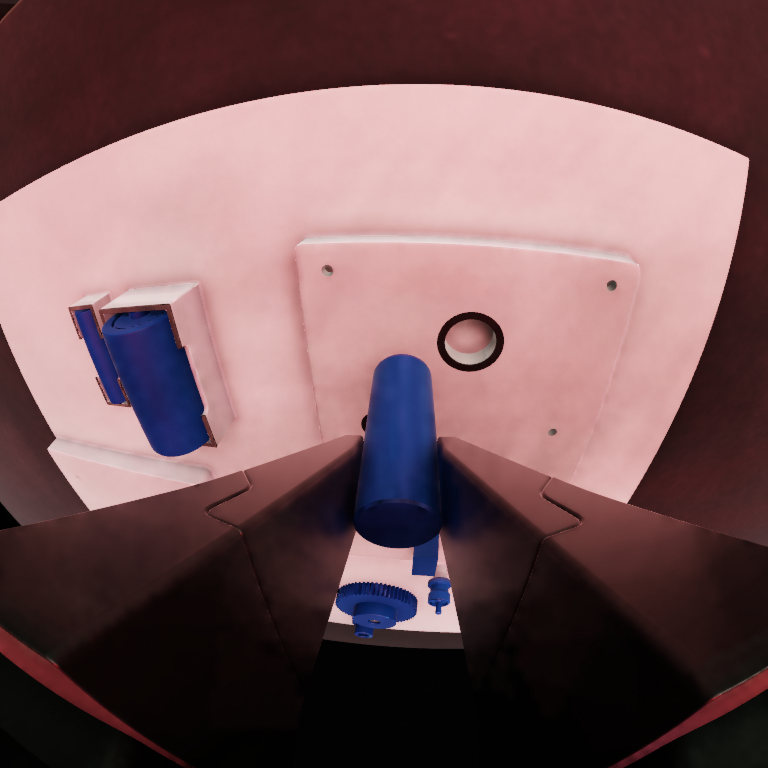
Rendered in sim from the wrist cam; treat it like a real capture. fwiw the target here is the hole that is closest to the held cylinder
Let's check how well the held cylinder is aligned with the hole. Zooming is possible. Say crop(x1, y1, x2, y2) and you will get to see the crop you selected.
crop(220, 280, 540, 600)
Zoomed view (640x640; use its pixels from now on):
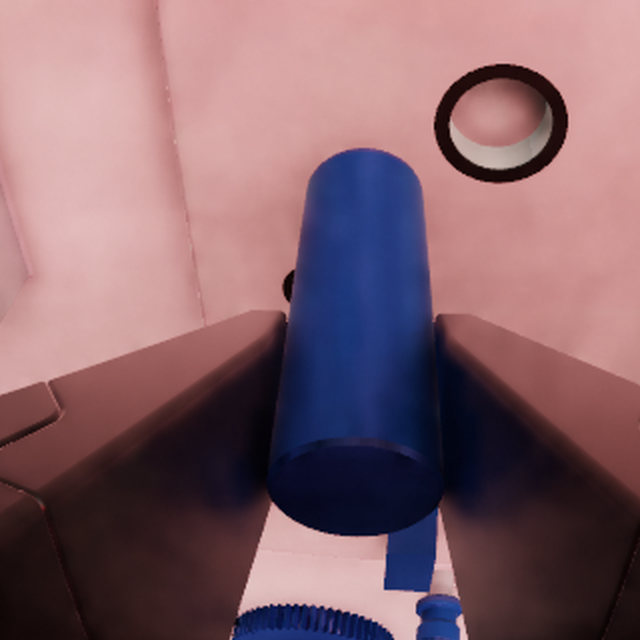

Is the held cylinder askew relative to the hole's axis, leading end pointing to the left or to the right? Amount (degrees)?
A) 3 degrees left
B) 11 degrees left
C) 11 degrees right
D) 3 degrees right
A

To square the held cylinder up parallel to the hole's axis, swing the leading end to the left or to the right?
Right

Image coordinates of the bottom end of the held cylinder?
(364, 196)

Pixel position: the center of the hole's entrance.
(501, 126)

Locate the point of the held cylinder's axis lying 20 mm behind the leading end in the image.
(361, 290)

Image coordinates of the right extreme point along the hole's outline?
(553, 125)

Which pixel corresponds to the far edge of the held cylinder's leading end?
(368, 243)

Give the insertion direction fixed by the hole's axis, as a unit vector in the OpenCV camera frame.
[0.11, -0.57, 0.82]

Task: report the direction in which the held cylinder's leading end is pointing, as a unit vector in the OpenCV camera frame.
[0.05, -0.57, 0.82]

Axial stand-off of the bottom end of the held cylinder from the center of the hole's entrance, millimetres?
22 mm

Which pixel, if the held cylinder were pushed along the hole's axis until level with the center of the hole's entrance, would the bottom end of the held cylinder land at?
(374, 123)

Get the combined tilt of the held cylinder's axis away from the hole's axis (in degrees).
3 degrees
